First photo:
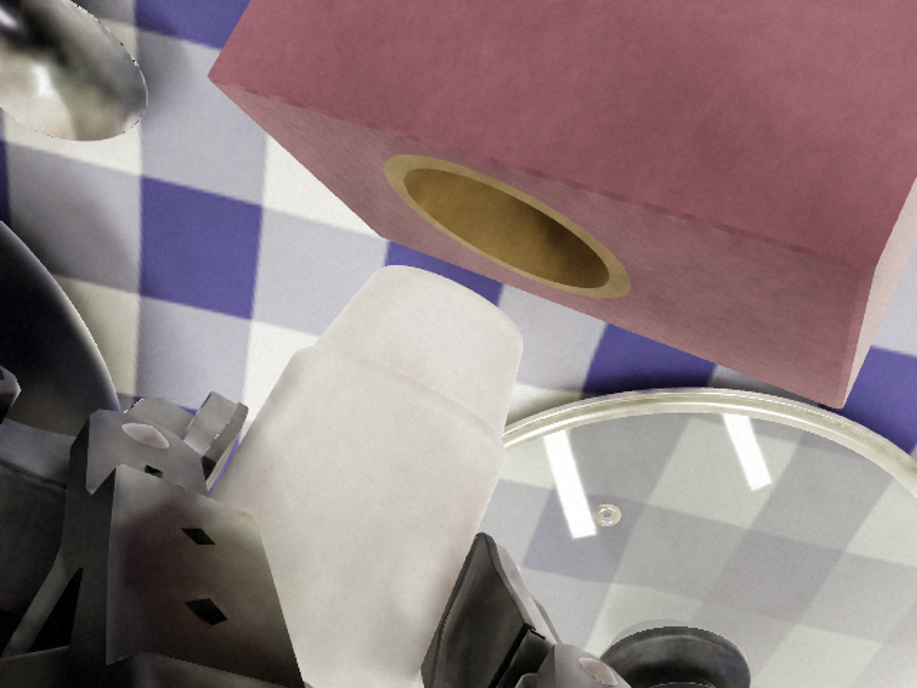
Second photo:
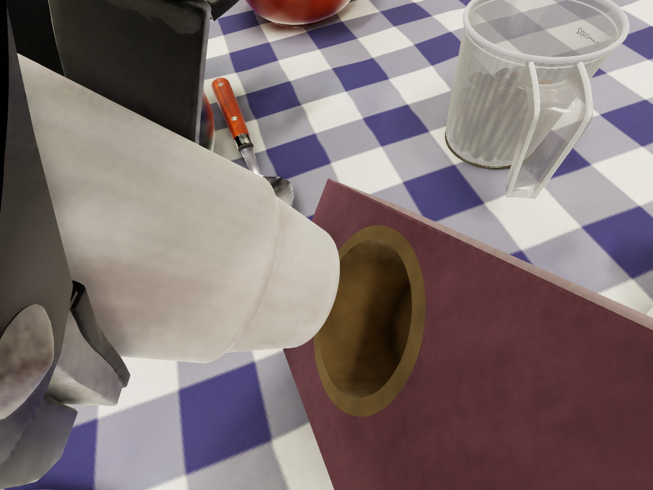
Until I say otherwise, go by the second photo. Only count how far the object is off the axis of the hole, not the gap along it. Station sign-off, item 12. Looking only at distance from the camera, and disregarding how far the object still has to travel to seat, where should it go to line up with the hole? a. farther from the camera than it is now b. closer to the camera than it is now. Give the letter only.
a
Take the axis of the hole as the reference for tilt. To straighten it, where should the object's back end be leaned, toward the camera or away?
It should be leaned away from the camera.
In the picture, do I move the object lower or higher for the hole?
Move it lower in the picture.
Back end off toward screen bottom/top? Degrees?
Toward screen top, 3°
